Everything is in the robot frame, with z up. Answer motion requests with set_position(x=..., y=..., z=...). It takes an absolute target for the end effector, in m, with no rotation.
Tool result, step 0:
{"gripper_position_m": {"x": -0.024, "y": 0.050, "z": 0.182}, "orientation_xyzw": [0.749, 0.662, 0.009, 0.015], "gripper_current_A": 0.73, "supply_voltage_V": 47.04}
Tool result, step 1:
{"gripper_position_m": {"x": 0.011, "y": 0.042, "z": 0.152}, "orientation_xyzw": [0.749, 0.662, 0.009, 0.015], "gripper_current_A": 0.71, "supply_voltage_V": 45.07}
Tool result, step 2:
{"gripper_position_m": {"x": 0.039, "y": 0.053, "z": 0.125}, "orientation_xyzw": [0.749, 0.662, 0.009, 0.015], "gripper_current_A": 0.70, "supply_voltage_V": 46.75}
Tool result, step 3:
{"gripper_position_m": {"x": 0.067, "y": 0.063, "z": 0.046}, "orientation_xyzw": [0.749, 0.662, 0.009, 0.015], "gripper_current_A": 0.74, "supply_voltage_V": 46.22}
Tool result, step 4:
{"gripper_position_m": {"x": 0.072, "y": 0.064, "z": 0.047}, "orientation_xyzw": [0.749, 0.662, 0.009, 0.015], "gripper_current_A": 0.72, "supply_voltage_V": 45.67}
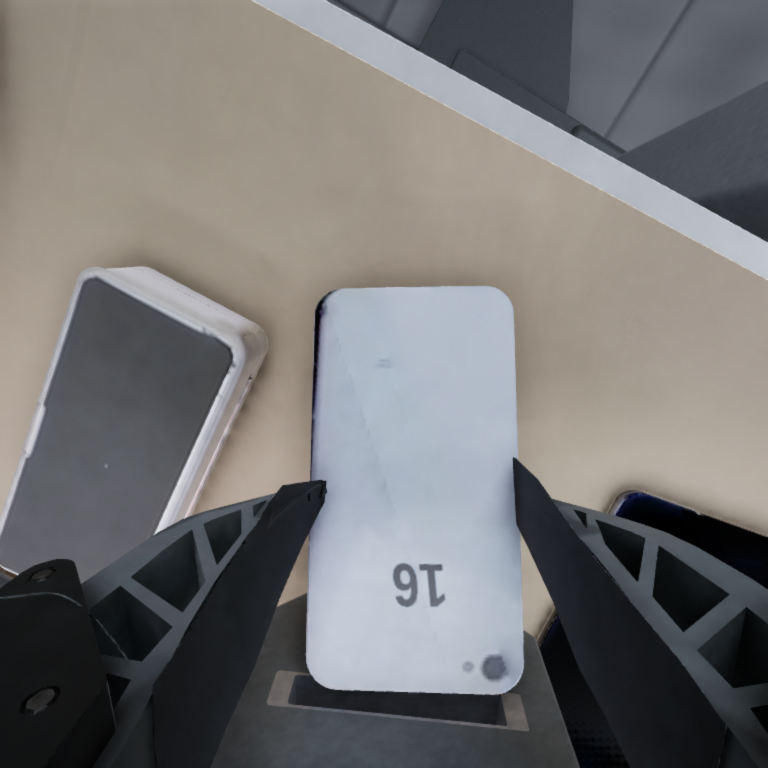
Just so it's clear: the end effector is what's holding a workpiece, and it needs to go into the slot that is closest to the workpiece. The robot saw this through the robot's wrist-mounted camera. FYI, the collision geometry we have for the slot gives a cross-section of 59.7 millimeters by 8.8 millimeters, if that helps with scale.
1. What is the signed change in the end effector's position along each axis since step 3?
{"x": 0.005, "y": 0.001, "z": 0.001}
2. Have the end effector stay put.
set_position(x=0.072, y=0.064, z=0.047)
